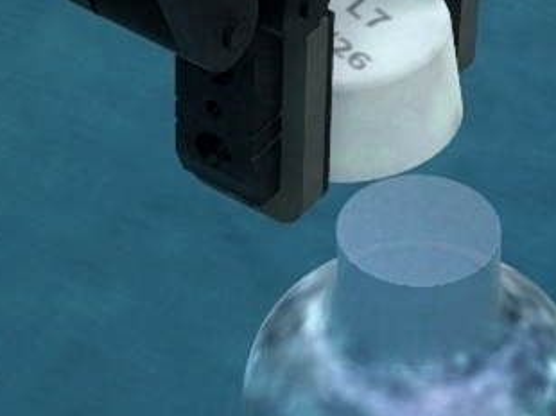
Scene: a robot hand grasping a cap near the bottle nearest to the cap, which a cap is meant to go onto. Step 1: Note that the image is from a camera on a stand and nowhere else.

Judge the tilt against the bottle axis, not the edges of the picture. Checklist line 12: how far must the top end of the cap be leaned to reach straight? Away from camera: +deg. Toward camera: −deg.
-5°

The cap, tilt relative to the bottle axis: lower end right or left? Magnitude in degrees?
6 deg right

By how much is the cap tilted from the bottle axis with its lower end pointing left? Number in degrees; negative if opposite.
-6

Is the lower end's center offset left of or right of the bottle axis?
left

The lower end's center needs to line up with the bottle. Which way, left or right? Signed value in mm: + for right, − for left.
10

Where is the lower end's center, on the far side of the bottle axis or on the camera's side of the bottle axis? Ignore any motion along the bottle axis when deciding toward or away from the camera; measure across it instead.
camera's side

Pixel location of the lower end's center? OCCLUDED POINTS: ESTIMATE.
(356, 119)

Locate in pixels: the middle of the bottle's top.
(418, 229)

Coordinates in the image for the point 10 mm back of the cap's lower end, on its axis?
(349, 64)

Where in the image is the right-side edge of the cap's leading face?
(463, 112)

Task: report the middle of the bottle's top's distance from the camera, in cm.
61.6 cm

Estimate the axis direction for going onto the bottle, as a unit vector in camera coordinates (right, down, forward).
[-0.01, 0.72, 0.69]

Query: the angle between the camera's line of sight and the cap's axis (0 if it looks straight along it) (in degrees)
55

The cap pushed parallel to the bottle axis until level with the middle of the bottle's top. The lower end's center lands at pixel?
(353, 275)
